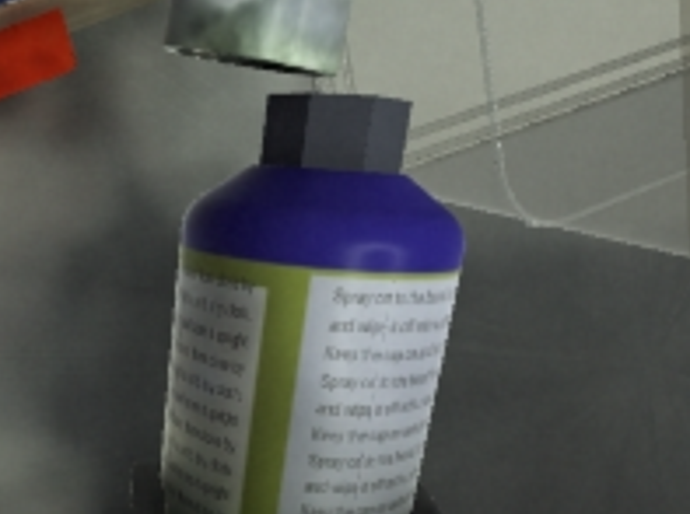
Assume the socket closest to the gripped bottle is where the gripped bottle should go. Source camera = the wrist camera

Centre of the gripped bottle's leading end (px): (337, 100)
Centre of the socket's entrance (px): (248, 62)
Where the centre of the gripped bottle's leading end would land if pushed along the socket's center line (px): (342, 77)

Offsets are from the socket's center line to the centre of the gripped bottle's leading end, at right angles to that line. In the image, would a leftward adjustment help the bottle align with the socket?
Yes

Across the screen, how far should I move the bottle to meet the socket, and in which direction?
17 mm to the left

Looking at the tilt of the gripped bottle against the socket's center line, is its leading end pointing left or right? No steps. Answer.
Left

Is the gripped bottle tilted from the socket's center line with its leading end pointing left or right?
Left
